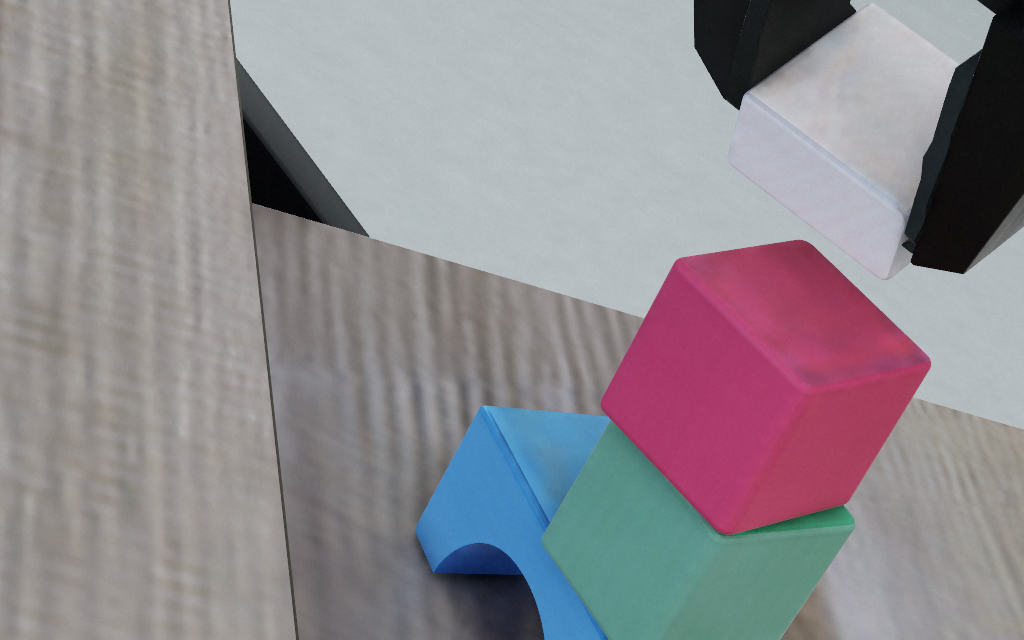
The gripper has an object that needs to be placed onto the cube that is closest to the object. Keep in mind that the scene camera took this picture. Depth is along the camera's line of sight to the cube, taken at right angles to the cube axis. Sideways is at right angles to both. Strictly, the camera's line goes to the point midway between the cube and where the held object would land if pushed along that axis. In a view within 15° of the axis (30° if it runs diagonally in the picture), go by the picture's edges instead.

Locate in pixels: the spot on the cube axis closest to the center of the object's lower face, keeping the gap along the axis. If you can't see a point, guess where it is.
(867, 211)
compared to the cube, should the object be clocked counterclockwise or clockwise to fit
clockwise
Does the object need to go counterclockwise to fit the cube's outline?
No
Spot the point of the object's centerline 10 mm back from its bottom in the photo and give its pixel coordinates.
(882, 128)
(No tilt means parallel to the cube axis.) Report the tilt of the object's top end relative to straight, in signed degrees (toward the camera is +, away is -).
+22°
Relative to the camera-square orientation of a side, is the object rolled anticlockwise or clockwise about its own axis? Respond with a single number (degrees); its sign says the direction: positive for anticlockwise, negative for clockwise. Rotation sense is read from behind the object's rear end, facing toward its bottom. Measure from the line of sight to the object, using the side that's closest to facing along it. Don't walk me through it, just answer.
-26
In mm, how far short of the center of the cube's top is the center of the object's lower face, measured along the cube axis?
18.0 mm
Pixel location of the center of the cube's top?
(809, 308)
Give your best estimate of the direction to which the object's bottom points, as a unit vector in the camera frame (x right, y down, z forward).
[-0.11, 0.62, 0.77]
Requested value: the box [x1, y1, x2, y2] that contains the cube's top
[675, 233, 939, 390]
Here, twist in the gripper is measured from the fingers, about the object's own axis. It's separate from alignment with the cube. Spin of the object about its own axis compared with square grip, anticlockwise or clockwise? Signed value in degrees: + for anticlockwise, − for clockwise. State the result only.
1
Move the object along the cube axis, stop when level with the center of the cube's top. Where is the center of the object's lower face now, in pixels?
(809, 270)
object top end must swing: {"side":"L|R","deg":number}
{"side":"R","deg":9}
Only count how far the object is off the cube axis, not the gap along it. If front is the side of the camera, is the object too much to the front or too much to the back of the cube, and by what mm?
Too much to the back, 10.3 mm.
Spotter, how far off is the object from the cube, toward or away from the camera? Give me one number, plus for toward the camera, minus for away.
-10.3 mm
